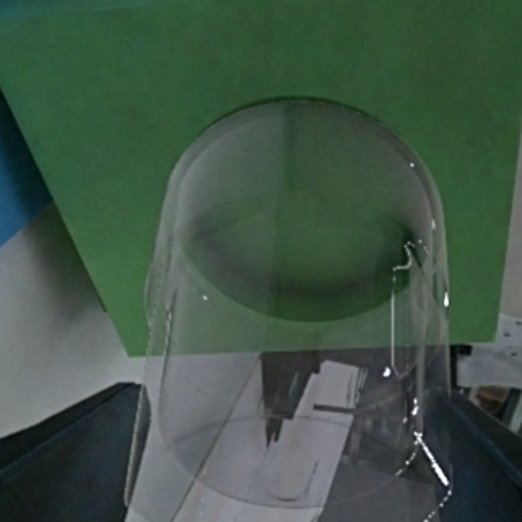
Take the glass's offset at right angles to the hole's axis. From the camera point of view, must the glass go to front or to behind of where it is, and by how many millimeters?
To behind, 6 mm

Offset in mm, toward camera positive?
6 mm

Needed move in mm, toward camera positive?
-6 mm

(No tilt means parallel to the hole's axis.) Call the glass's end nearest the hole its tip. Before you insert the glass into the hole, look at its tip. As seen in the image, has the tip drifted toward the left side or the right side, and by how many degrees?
The left side, 2 degrees

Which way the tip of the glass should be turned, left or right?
It should be turned to the right.

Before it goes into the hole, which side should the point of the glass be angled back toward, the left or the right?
It should be angled back toward the right.
